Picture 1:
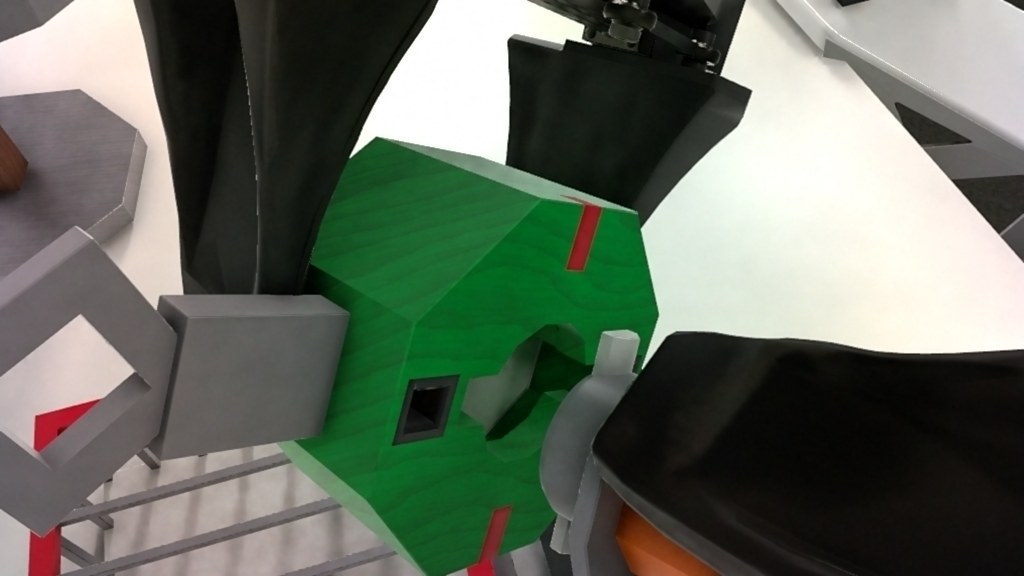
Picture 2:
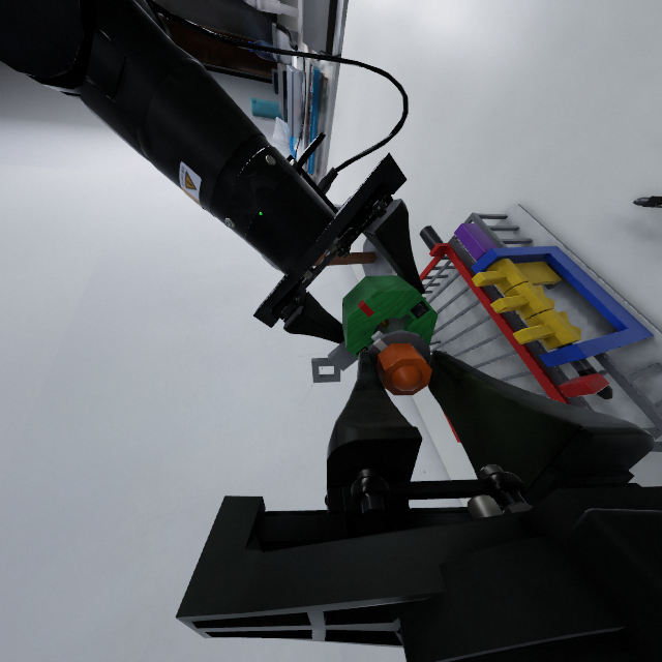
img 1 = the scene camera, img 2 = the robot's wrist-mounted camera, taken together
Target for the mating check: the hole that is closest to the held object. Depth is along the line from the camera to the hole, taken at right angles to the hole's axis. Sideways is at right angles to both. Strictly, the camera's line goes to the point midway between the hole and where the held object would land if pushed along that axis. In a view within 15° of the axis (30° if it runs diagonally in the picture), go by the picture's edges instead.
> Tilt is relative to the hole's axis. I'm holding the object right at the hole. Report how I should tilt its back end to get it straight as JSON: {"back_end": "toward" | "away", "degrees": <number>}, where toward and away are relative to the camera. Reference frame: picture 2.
{"back_end": "away", "degrees": 4}

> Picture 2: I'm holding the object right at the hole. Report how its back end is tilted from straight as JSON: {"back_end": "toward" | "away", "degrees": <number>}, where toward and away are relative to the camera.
{"back_end": "toward", "degrees": 4}

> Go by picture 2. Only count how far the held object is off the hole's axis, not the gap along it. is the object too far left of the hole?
yes

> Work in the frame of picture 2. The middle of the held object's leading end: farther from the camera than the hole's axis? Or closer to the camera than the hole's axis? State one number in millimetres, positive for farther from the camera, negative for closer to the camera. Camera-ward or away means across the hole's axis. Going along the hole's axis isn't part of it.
1

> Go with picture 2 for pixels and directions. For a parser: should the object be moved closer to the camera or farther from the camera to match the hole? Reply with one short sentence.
It should be moved closer to the camera.
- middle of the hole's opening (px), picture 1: [537, 393]
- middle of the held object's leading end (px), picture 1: [582, 436]
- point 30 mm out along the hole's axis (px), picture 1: [687, 478]
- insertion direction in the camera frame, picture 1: [-0.72, -0.34, 0.60]
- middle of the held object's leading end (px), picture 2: [390, 348]
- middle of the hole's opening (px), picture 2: [390, 332]
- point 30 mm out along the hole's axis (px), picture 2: [405, 357]
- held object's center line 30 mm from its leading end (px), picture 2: [405, 375]
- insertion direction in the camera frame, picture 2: [-0.04, -0.49, 0.87]
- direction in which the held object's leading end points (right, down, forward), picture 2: [0.00, -0.44, 0.90]
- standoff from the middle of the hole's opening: 14 mm
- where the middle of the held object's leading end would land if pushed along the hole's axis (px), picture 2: [385, 337]
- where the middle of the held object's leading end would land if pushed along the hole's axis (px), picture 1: [516, 397]

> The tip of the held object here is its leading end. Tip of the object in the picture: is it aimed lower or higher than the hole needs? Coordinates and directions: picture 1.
lower

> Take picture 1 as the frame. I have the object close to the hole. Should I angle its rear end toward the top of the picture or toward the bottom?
Bottom

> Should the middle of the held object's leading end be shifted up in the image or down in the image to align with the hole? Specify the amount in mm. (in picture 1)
up, 2 mm
